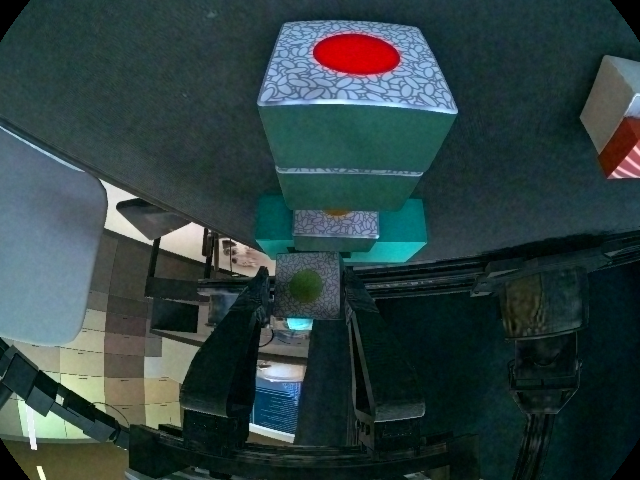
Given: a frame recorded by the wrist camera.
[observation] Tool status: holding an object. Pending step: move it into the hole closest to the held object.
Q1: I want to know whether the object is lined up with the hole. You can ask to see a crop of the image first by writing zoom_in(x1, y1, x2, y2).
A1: zoom_in(190, 190, 370, 370)
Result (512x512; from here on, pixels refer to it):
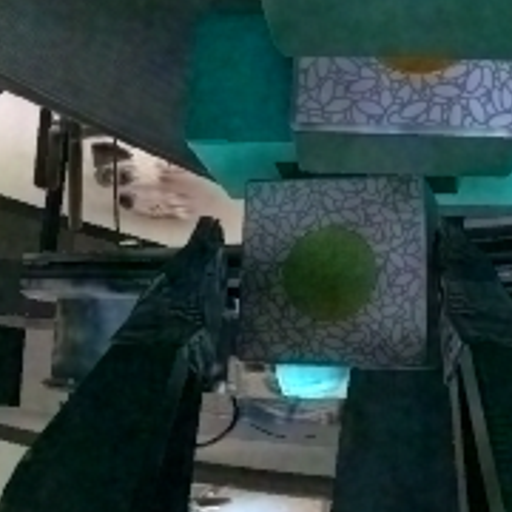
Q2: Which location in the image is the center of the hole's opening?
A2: (371, 179)
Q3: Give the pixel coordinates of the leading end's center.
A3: (344, 188)
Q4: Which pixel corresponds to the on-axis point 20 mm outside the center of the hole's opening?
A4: (368, 270)
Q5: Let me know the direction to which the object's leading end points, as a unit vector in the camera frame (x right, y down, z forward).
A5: [0.02, -0.95, 0.31]
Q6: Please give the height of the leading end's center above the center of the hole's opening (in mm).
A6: 3.6 mm
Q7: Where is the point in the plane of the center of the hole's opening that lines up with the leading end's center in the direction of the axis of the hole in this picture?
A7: (345, 172)
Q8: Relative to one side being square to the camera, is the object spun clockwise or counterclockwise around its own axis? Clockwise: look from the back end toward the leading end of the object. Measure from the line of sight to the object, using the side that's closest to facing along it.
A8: counterclockwise
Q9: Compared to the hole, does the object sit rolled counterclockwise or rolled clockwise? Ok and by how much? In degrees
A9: counterclockwise, 11°
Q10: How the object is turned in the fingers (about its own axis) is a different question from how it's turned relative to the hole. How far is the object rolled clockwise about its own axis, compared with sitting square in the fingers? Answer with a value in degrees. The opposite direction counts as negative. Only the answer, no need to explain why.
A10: -13
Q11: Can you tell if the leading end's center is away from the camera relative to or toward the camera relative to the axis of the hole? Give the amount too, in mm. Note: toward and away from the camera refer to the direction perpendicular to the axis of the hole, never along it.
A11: Hard to tell from this view: somewhere between 10.0 mm toward and 1.0 mm toward. A closer look or another angle would help.
